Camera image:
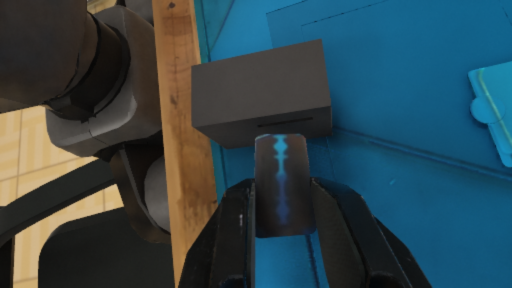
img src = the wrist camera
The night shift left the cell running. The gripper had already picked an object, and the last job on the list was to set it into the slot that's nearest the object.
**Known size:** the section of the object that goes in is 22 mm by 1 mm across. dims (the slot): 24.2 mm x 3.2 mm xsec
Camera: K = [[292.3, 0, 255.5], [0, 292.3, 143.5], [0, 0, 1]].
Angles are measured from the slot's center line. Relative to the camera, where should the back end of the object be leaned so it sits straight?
Away from the camera
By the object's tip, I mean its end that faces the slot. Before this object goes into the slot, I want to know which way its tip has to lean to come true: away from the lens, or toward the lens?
Toward the lens
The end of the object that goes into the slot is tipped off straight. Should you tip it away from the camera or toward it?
toward
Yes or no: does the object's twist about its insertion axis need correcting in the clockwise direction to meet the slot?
No
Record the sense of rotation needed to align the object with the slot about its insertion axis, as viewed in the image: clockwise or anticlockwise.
anticlockwise
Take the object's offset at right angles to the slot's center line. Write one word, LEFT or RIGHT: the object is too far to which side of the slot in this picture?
LEFT
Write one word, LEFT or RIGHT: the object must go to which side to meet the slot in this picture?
RIGHT
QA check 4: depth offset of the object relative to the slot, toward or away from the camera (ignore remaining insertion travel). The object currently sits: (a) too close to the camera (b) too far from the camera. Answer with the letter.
a
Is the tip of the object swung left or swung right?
It's swung right.
